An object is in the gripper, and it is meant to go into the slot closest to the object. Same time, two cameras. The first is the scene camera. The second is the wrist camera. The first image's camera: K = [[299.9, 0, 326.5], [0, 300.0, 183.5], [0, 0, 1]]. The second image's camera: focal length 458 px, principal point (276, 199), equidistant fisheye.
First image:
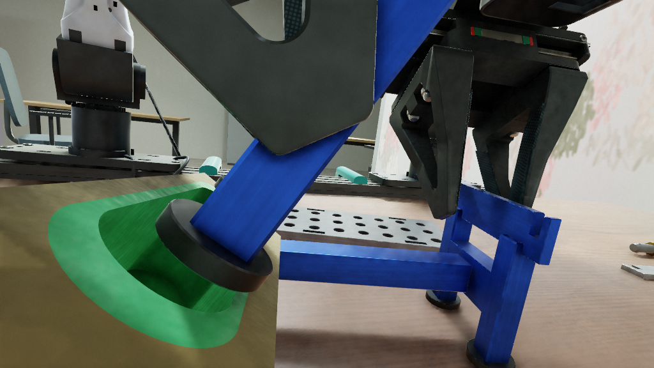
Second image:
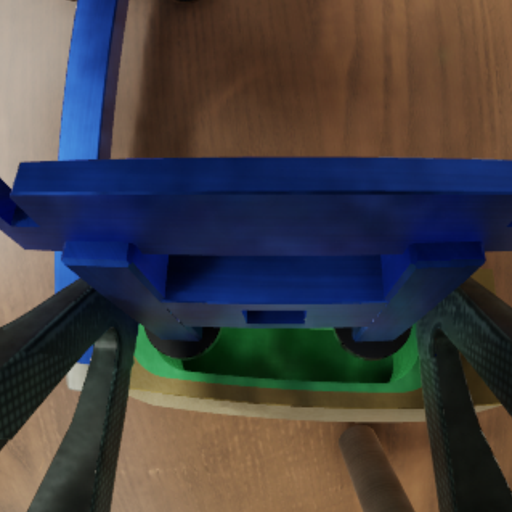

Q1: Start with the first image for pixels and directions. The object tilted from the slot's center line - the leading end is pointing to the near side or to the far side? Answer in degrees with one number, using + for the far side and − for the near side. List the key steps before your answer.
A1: Leading end at (230, 219)
50 mm back along its center line: (344, 74)
If it were straight, that would be at (352, 83)
The difference has a component of 1.0 px to the near side
At about 1.3 px/mm, that's 1.0 / 1.3 = 0.8 mm
Its back end leans asin(0.8 / 50) = 1° that way, so its leading end points to the far side
So: 1

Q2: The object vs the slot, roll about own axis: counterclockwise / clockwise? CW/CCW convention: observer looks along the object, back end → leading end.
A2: counterclockwise

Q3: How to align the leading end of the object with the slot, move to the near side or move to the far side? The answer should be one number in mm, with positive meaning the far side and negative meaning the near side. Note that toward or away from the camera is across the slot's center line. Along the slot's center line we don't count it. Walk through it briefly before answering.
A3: The first image: leading end at (230, 219), slot at (211, 226)
The second image: leading end at (277, 323), slot at (285, 336)
Let g be the gap along the axis, d the offset away from the first image's camera, and s the offset to the right in the first image
s ≈ 2.6 mm
In the first image it looks 4.3 mm out along the axis: 0.96 g + 0.28 d = 4.3
In the second image it looks -2.2 mm across the axis (right is positive): -1.0 d + 0.08 s = -2.2
Solving: g = 3.8 mm, d = 2.4 mm
So: -2.4

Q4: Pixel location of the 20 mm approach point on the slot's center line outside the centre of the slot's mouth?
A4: (263, 168)

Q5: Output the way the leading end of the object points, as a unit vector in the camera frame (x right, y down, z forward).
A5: [-0.61, 0.79, -0.03]

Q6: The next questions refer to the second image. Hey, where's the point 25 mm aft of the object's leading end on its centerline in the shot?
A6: (275, 300)

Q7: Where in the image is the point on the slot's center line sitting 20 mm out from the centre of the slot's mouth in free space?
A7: (285, 315)

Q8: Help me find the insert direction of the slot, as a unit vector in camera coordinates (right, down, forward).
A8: [0.03, 0.52, 0.86]

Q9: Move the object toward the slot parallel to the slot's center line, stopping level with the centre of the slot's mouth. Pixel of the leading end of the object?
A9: (277, 327)

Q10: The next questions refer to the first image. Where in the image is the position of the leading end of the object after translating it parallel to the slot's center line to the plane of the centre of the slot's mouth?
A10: (221, 230)
